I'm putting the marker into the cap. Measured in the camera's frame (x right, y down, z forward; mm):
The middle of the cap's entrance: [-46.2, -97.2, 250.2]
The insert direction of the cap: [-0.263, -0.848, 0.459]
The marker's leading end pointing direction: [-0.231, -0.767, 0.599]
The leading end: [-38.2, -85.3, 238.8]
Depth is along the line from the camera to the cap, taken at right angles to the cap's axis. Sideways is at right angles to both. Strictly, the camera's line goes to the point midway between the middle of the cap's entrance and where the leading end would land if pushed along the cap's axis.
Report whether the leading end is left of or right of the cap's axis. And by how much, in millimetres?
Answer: right, 3.8 mm
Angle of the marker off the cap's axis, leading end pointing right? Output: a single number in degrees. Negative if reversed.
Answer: 1
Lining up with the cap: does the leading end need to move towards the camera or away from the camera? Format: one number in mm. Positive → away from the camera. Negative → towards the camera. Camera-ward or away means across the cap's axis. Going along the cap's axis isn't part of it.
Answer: 4.1
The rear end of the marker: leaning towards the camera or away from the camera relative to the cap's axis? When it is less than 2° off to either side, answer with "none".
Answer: towards
